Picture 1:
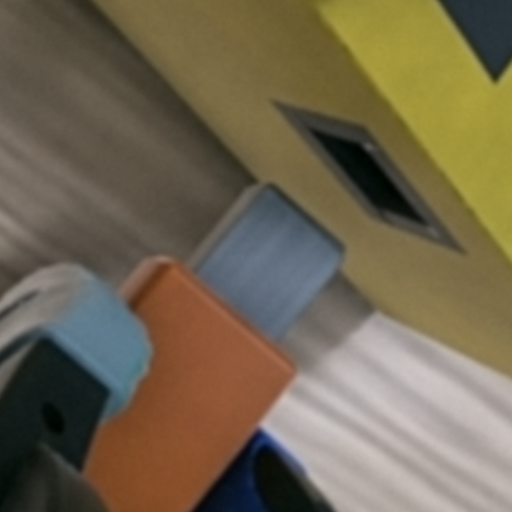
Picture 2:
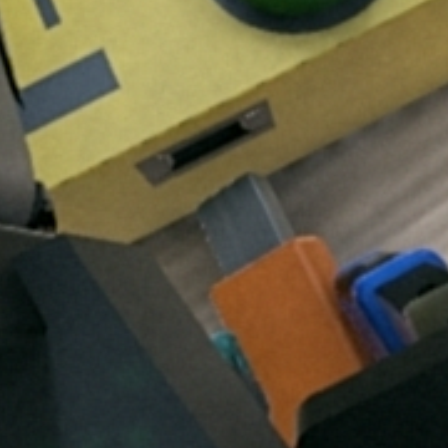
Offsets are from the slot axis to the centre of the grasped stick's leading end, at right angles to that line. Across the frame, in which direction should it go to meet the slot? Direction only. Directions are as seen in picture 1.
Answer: right
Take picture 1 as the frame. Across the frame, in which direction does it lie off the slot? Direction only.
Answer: left
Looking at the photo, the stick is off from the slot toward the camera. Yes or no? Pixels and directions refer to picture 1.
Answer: No
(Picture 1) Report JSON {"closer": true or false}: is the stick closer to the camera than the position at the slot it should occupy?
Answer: {"closer": false}
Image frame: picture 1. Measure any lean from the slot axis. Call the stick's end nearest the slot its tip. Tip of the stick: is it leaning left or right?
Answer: Right.
